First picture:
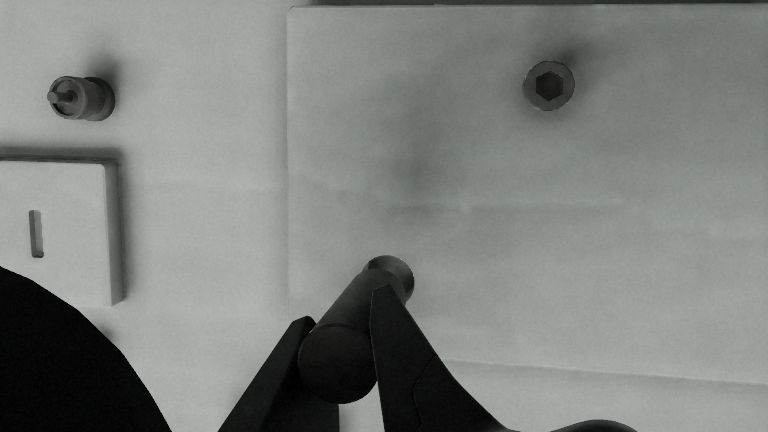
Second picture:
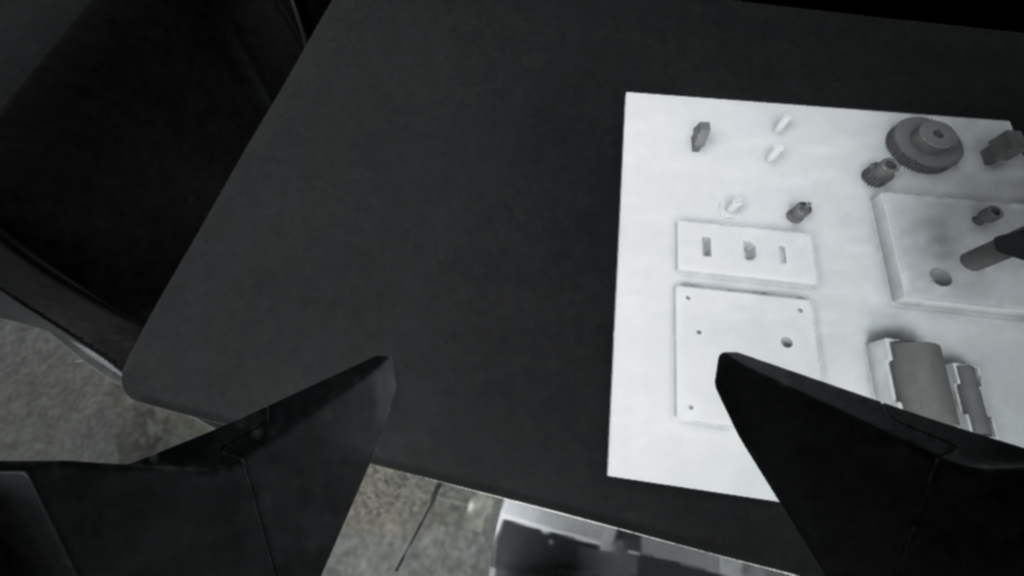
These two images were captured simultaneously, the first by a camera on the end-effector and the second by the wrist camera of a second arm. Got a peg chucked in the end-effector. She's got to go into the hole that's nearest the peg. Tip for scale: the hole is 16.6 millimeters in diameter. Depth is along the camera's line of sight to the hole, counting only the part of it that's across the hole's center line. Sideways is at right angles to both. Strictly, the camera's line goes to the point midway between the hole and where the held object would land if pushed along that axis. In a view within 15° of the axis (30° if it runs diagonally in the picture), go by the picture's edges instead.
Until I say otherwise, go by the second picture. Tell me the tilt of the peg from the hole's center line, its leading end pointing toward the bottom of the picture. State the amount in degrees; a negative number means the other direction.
1
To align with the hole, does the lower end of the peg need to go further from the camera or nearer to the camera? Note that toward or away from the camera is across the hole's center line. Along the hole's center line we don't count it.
nearer
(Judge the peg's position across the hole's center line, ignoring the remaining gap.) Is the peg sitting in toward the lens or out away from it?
out
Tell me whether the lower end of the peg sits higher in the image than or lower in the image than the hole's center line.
higher
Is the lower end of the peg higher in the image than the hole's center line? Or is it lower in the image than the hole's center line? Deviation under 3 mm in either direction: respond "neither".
neither
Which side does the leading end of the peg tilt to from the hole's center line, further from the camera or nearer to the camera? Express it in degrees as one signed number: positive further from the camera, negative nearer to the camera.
-1
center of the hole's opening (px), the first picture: (387, 282)
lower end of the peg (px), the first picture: (376, 297)
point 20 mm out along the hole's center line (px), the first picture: (376, 300)
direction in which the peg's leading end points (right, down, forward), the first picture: [0.14, -0.13, 0.98]
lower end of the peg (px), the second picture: (970, 262)
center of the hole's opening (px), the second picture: (940, 276)
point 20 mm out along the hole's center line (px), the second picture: (965, 266)
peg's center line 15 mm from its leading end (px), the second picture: (991, 253)
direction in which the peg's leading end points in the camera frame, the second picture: [0.02, 0.39, 0.92]
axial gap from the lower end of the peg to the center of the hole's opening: 23.9 mm
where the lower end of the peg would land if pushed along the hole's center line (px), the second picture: (941, 274)
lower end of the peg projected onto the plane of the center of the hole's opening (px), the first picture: (389, 275)
